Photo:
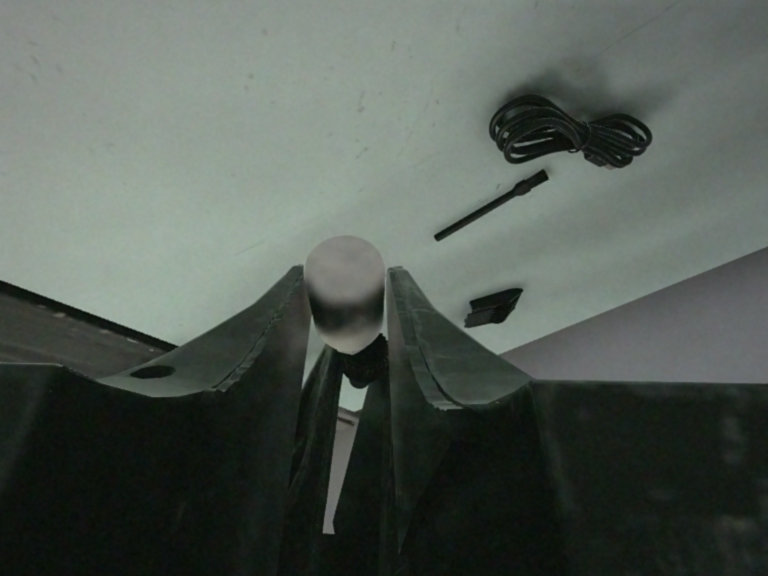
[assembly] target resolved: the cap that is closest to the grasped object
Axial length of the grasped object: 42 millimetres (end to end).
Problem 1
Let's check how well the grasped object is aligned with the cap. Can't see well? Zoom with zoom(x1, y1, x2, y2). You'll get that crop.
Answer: zoom(290, 260, 440, 410)
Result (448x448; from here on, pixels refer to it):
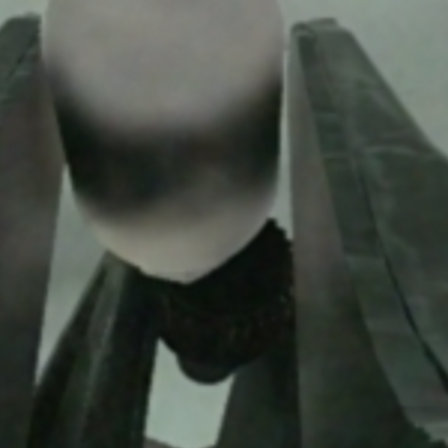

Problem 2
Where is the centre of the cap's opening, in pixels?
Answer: (225, 259)

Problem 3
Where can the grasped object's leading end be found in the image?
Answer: (180, 229)

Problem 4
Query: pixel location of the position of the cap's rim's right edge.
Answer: (288, 269)

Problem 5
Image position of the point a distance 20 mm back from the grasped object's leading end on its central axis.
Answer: (172, 140)

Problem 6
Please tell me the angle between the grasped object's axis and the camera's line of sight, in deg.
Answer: 25

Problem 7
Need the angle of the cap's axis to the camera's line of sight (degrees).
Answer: 30

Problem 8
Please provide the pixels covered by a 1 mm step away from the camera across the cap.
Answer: 8.2

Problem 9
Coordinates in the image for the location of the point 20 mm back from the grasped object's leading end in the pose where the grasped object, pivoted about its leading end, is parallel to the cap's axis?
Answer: (195, 120)

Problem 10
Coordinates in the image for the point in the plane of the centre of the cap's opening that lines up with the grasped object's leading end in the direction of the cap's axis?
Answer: (177, 247)

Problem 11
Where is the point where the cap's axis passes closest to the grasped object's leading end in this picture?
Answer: (229, 241)

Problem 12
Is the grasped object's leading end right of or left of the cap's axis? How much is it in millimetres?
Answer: 5.2 mm left

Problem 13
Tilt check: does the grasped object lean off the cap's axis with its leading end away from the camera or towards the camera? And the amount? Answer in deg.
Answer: 7° away

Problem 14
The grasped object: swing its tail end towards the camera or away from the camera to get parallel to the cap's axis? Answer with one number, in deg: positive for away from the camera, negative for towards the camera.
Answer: 7
